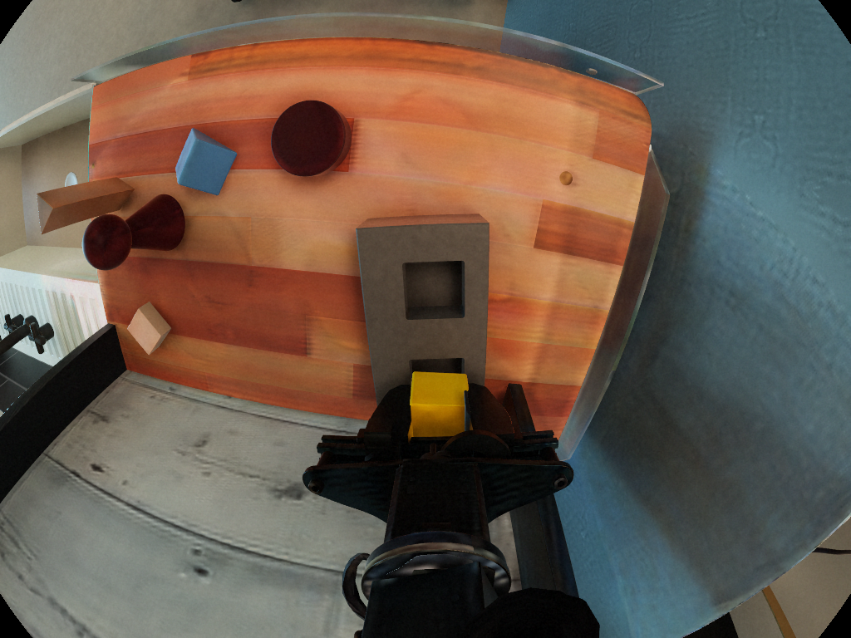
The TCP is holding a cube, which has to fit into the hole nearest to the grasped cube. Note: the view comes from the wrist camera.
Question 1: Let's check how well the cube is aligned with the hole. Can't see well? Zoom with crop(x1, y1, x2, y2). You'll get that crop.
crop(370, 340, 480, 450)
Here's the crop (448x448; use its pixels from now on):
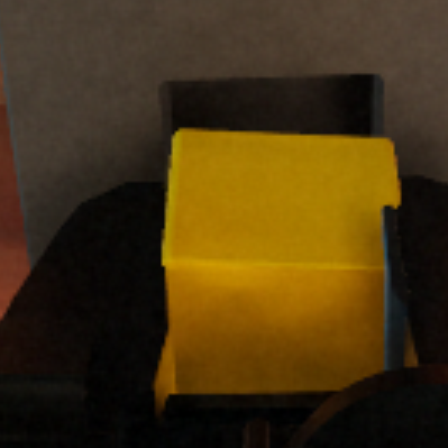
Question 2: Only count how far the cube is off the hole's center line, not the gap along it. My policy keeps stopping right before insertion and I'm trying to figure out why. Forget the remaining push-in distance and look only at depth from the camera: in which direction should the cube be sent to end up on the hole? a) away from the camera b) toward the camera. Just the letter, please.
b
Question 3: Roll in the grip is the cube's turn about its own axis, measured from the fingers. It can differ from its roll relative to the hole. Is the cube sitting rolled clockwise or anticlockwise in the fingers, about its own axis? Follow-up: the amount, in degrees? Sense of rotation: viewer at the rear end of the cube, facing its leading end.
5° clockwise
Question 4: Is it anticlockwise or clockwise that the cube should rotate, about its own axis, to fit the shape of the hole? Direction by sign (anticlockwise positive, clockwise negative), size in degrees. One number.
5
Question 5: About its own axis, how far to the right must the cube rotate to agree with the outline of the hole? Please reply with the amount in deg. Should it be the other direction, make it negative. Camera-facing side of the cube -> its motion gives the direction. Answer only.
-5
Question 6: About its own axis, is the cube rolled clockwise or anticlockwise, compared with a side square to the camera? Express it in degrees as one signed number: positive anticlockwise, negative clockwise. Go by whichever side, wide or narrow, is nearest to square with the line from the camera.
-5
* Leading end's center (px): x=276, y=218
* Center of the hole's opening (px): x=273, y=170
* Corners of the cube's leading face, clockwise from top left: x=173, y=124, x=393, y=134, x=371, y=302, x=168, y=293
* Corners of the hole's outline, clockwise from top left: x=158, y=80, x=383, y=73, x=380, y=251, x=172, y=258
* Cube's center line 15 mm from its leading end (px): x=278, y=289
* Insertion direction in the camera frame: [0.01, -0.41, 0.91]
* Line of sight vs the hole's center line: 35°
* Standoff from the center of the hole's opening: 5.0 mm
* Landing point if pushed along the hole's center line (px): x=276, y=196
